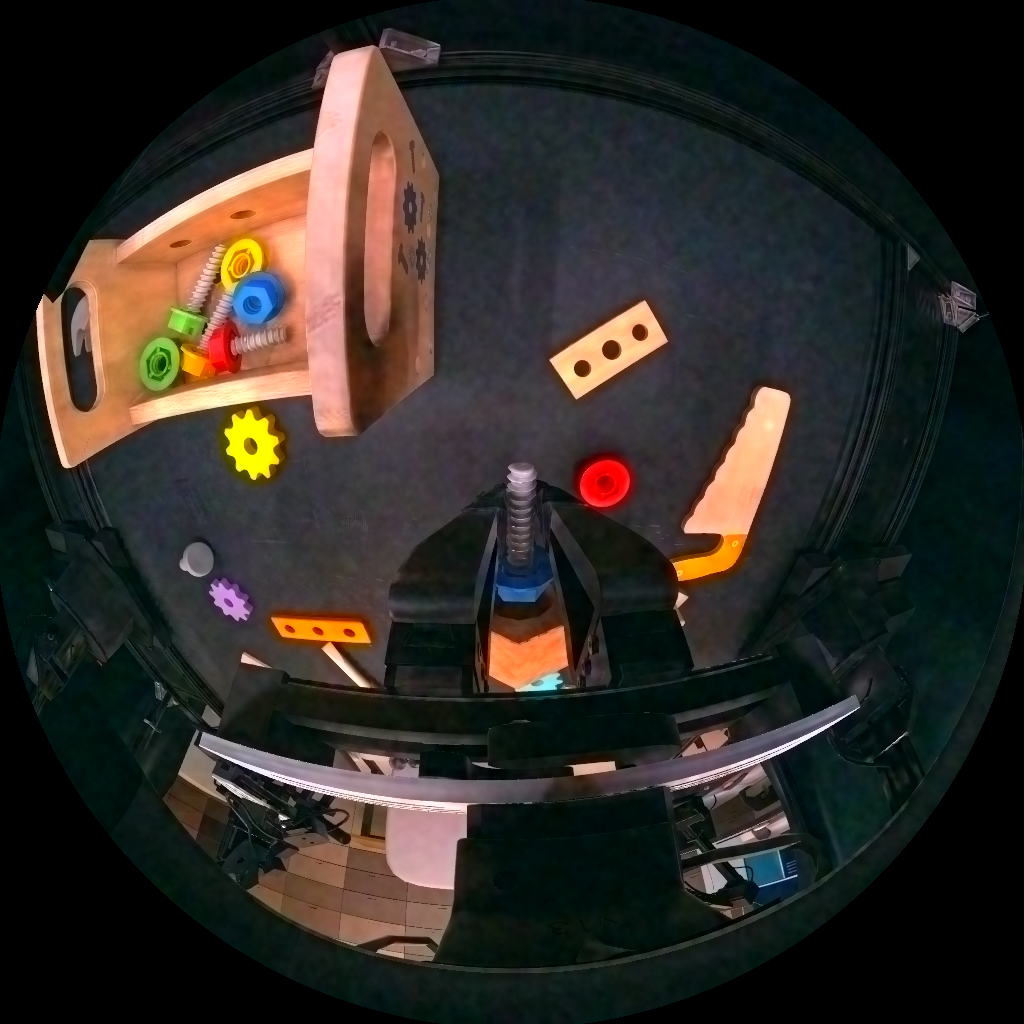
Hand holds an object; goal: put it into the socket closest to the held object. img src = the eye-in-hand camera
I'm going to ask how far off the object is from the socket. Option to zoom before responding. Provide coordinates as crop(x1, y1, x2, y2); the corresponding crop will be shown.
crop(360, 410, 650, 700)
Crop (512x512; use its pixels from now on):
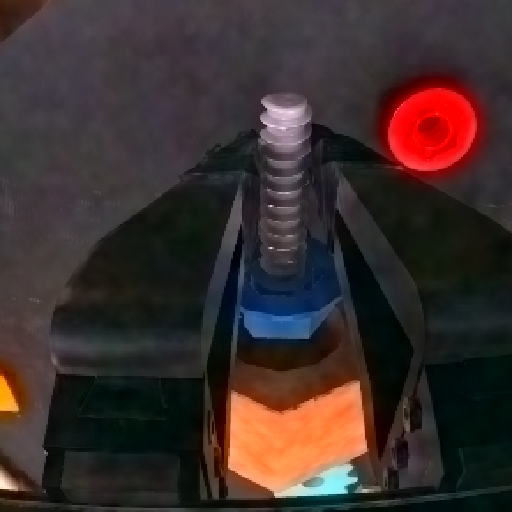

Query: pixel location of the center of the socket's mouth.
[281, 324]

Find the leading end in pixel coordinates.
[281, 308]

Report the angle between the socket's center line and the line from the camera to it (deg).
47 degrees

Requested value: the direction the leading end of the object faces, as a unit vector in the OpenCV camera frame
[-0.01, 0.86, 0.51]

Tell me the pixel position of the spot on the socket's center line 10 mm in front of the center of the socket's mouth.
[281, 298]

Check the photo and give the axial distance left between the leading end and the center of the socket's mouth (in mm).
9.1 mm

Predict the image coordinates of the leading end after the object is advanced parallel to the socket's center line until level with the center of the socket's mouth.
[281, 332]

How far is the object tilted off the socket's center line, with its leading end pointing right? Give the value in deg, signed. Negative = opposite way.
0

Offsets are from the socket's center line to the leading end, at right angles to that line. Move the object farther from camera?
Yes

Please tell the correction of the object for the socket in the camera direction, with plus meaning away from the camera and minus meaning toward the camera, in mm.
+3.0 mm
